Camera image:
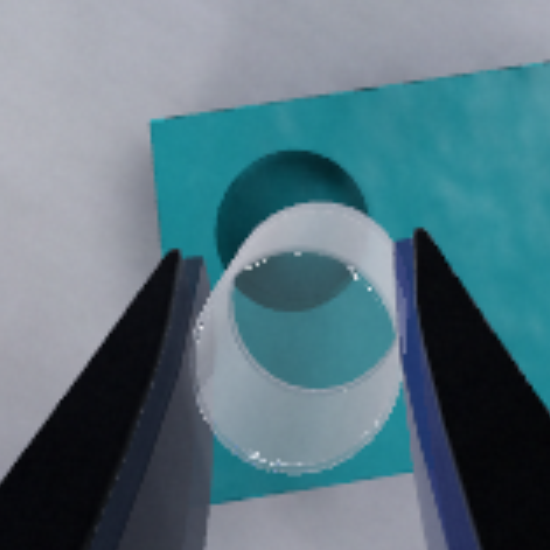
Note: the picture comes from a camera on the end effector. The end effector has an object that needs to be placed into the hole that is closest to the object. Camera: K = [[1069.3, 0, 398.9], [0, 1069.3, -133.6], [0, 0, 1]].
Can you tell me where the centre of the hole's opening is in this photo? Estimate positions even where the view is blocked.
[292, 229]

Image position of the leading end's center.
[318, 297]

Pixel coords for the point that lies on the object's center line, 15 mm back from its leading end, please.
[306, 331]

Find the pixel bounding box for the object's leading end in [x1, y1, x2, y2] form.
[227, 202, 409, 394]

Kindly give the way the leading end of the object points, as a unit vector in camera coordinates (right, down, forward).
[0.00, 0.17, 0.99]

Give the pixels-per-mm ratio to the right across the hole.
7.1

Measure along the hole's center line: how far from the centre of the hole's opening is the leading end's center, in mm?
Can't tell exactly when looking along the axis: about 17 to 34 mm. A look from the side would settle it.

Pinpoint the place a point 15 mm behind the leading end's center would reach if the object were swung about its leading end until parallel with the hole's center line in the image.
[309, 323]

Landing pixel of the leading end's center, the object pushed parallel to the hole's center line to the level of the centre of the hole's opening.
[331, 258]

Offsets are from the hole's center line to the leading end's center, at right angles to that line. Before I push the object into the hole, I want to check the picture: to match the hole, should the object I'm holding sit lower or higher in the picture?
higher

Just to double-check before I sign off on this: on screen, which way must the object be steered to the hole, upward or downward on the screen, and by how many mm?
Upward, 4 mm

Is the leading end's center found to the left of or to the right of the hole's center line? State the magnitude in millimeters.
6 mm right

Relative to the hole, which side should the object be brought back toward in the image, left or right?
Left

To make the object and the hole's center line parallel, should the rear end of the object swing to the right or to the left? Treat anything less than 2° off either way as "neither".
neither

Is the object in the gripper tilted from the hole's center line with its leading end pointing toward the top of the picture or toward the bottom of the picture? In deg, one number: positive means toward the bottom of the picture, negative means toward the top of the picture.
-3

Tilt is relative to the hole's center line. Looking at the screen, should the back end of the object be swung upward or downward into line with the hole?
upward
